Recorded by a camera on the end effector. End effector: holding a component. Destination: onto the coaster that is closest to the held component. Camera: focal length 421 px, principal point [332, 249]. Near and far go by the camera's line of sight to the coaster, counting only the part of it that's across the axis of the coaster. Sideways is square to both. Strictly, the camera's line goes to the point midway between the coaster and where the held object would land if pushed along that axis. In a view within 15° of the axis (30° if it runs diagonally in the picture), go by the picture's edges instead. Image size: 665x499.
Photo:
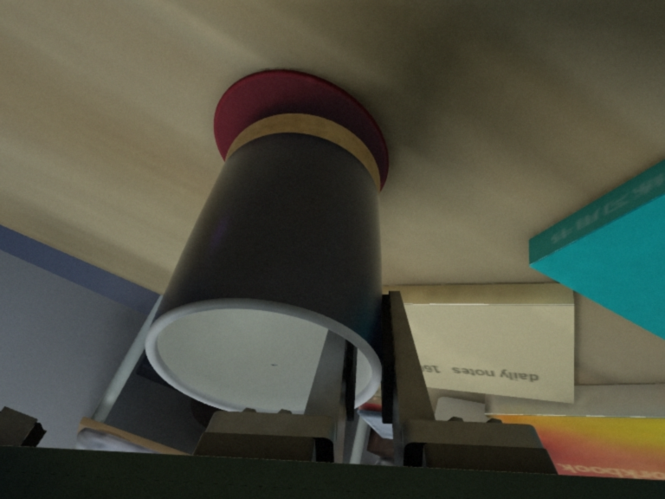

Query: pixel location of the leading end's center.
[302, 184]
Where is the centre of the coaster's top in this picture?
[298, 157]
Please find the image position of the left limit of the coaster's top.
[212, 117]
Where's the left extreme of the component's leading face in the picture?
[226, 156]
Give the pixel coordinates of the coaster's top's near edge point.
[328, 84]
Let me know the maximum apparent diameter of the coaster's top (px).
185
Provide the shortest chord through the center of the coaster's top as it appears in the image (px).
133
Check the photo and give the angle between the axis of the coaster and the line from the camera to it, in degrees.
45
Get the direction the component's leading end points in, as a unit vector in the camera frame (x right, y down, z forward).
[0.08, -0.72, 0.69]
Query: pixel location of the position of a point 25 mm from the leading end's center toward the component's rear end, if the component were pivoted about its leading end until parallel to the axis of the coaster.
[286, 221]
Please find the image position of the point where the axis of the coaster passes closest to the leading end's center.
[291, 173]
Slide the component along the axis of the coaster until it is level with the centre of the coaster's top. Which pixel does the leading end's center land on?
[309, 168]
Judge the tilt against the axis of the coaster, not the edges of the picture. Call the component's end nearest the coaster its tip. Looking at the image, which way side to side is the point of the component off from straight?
Left
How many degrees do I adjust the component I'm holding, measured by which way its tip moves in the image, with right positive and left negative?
7°
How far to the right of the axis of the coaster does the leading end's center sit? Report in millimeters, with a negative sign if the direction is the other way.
7.0
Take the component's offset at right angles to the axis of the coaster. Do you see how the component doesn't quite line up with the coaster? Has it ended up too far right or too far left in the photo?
It's ended up too far right.
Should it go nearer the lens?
Yes
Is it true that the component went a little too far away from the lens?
Yes
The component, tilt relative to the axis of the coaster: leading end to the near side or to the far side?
far side
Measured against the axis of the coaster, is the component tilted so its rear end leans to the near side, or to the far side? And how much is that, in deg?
10° to the near side
